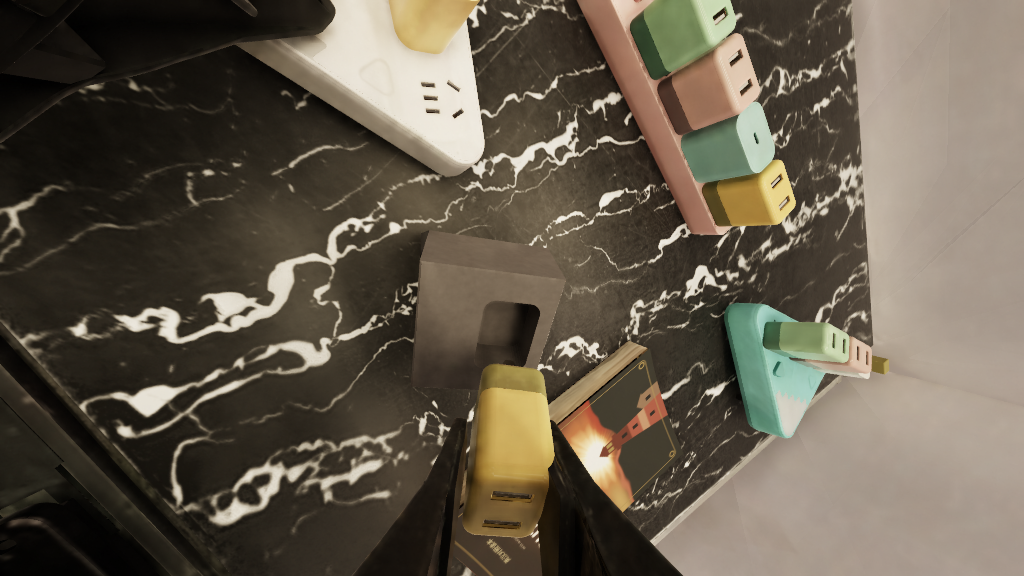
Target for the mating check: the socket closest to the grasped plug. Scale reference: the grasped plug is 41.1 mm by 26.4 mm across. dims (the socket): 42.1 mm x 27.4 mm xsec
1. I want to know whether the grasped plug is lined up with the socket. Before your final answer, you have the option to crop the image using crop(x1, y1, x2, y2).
crop(330, 216, 690, 576)
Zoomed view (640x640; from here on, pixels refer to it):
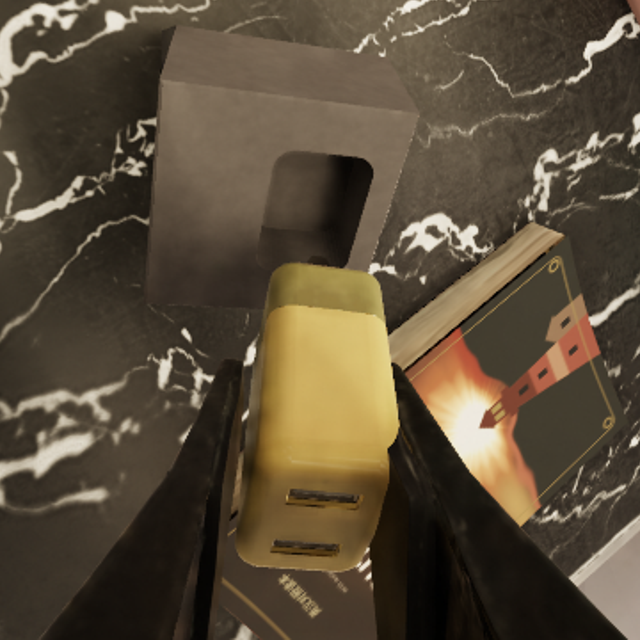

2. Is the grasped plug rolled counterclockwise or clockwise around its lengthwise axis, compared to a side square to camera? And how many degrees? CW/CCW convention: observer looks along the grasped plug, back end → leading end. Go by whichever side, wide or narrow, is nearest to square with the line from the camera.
11° clockwise

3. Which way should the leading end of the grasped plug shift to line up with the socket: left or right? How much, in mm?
2.2 mm right

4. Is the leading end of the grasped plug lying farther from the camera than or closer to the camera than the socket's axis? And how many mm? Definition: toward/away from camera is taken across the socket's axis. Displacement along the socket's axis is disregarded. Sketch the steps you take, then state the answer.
Leading end at [313, 274], socket at [312, 217]
Gap along the axis ≈ 8.4 mm
Pushed straight in, it lands at [310, 253]
Its miss has a component of 35.4 px farther from the camera
Scale that way ≈ 2.69 px/mm
Offset = 35.4 / 2.69 = 13.2 mm
Answer: 13.2 mm farther

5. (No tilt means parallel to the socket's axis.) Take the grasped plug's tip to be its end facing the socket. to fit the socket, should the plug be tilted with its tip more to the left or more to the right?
left

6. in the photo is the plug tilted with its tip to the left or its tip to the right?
right

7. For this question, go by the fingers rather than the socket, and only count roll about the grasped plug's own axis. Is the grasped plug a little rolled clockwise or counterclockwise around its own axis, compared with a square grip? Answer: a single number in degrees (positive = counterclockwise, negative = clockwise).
-6

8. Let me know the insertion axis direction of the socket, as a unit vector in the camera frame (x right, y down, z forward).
[-0.12, -0.49, 0.86]

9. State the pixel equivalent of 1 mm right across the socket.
3.6

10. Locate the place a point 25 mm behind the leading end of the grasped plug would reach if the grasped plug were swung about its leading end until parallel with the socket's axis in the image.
[325, 350]

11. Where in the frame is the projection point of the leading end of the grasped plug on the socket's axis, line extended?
[316, 237]

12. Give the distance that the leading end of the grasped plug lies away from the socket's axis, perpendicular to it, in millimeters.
13.3
